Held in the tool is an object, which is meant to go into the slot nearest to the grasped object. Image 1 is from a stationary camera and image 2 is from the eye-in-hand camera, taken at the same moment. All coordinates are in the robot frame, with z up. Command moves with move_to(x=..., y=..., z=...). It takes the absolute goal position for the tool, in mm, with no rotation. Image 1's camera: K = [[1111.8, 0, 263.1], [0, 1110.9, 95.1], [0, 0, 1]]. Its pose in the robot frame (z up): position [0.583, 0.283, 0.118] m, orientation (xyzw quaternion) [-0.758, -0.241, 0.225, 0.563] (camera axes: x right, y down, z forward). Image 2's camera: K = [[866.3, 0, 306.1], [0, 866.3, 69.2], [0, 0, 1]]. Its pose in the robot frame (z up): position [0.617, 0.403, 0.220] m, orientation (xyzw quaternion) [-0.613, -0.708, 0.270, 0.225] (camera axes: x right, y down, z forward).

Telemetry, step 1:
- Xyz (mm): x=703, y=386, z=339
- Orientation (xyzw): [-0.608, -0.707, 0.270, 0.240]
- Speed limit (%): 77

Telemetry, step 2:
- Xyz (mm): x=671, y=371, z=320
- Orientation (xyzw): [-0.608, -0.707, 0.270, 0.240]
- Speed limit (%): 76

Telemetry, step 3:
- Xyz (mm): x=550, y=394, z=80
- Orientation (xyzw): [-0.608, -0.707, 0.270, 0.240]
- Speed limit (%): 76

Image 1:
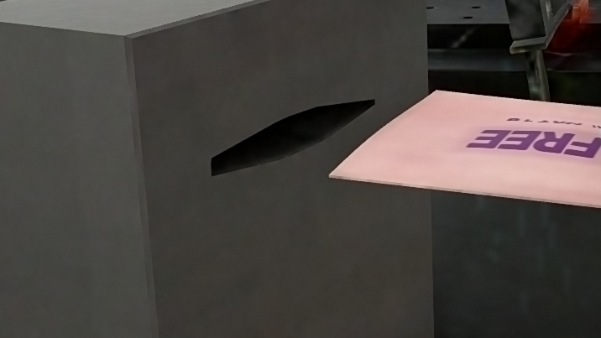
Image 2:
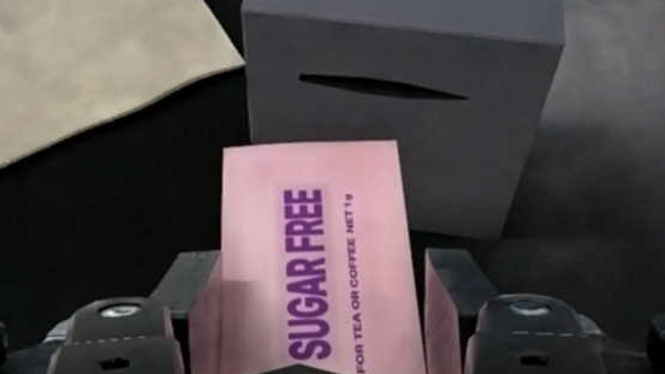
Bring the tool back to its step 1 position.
move_to(x=703, y=386, z=339)
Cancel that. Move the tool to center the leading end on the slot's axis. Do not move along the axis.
move_to(x=550, y=407, z=72)
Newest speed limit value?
76%
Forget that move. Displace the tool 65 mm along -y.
move_to(x=550, y=329, z=80)
